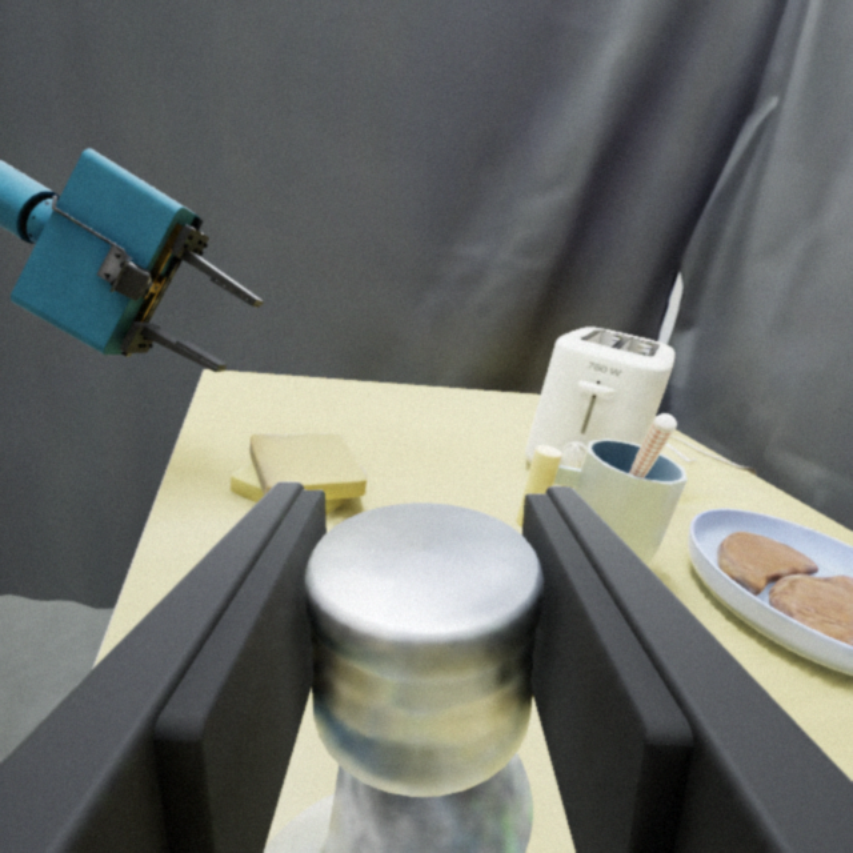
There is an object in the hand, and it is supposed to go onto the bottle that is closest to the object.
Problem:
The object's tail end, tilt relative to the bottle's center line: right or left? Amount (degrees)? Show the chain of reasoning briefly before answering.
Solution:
Lower end at (422, 696)
20 mm back along its center line: (424, 568)
If it were straight, that would be at (449, 578)
The difference has a component of 27.0 px left
At about 8.18 px/mm, that's 27.0 / 8.18 = 3.3 mm
Its tail end leans asin(3.3 / 20) = 9° that way, so its lower end points right
Answer: Left, 9°
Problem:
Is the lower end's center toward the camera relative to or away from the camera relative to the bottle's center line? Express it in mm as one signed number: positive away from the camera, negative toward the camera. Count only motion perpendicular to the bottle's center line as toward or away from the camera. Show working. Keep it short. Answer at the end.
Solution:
Lower end at (422, 696), bottle at (435, 780)
Gap along the axis ≈ 11.0 mm
Pushed straight on, it lands at (409, 750)
Its miss has a component of 19.4 px away from the camera
Scale that way ≈ 6.93 px/mm
Offset = 19.4 / 6.93 = 2.8 mm
Answer: 2.8
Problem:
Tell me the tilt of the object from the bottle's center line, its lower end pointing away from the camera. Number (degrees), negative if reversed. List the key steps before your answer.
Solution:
If it were straight, the object would be seen about 41° from end-on
It's seen about 44° from end-on
Its tail end leans 44 - 41 = 3° away from the camera, so its lower end points toward the camera
Answer: -3
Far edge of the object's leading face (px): (443, 625)
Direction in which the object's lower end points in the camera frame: [-0.02, 0.95, 0.30]
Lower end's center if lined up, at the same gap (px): (450, 725)
